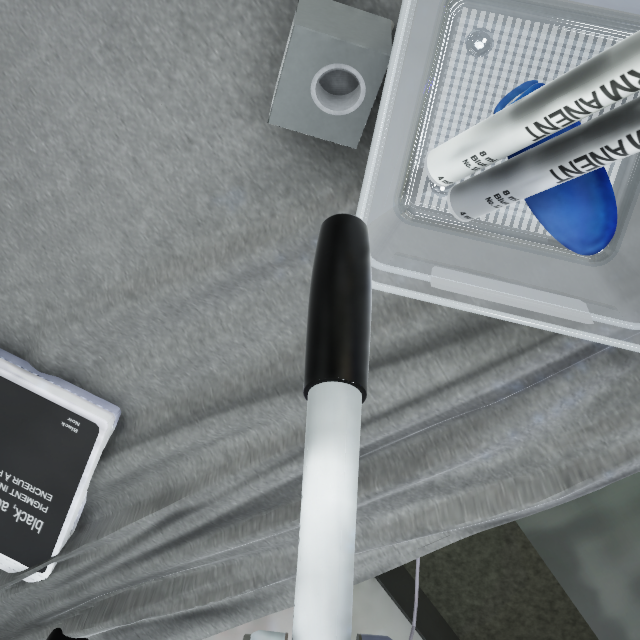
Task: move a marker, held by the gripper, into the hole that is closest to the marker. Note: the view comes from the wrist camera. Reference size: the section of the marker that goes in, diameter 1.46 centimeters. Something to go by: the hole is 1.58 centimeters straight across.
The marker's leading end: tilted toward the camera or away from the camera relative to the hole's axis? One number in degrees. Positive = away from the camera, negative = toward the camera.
-7.9
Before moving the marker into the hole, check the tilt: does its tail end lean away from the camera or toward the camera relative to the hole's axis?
Away
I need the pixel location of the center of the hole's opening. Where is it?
(338, 90)
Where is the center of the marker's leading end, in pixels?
(344, 228)
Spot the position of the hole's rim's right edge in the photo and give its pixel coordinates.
(360, 91)
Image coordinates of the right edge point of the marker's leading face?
(368, 230)
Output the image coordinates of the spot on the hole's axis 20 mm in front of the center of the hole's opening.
(335, 118)
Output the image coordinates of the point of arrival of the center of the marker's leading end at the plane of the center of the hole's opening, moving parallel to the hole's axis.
(352, 88)
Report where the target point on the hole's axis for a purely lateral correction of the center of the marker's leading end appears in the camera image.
(326, 230)
